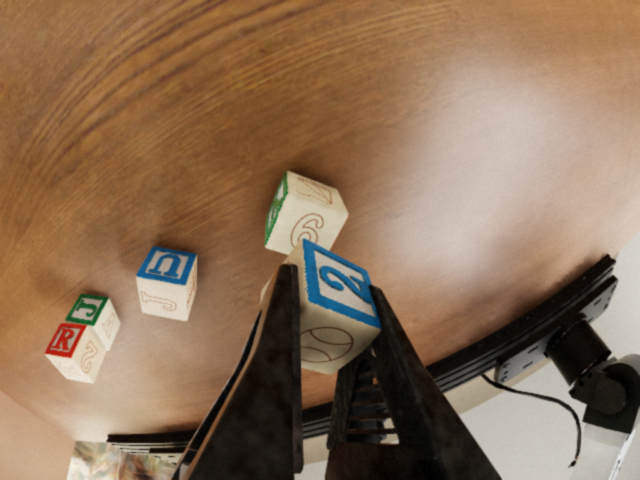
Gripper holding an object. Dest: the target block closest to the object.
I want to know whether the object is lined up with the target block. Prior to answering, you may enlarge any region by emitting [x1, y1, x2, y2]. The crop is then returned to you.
[160, 150, 390, 380]
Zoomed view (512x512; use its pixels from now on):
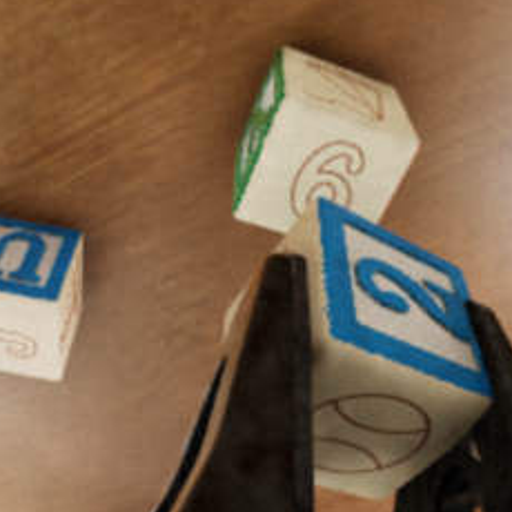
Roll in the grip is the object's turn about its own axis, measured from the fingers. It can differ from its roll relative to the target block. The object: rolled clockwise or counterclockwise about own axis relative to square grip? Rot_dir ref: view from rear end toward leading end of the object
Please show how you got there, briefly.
Across its leading end, its midline runs from (265, 255) to (410, 321)
Square in the fingers, that would run from (257, 268) to (419, 310)
So it's rolled about 12° clockwise
Answer: Clockwise
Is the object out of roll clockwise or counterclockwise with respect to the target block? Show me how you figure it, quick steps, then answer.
Across its leading end, its midline runs from (265, 255) to (410, 321)
Matched to the target block, that would run from (258, 267) to (418, 311)
So it's rolled about 11° clockwise
Answer: Clockwise
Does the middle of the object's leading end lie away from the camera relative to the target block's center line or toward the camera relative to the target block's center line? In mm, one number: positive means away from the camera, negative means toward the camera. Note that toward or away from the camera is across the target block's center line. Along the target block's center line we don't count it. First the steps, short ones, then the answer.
Leading end at (342, 290), target block at (325, 182)
Gap along the axis ≈ 27.1 mm
Pushed straight on, it lands at (327, 205)
Its miss has a component of 22.8 px away from the camera
Scale that way ≈ 4.17 px/mm
Offset = 22.8 / 4.17 = 5.5 mm
Answer: 5.5
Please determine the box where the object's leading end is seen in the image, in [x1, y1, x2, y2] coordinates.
[222, 188, 464, 368]
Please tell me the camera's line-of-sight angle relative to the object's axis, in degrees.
43 degrees
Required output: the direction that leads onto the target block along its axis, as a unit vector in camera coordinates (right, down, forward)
[-0.13, -0.53, 0.84]
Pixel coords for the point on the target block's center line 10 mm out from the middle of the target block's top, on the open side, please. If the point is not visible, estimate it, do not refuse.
(330, 209)
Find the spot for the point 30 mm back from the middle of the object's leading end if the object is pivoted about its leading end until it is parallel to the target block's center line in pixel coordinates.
(367, 431)
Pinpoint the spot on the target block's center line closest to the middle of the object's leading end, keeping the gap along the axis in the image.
(340, 265)
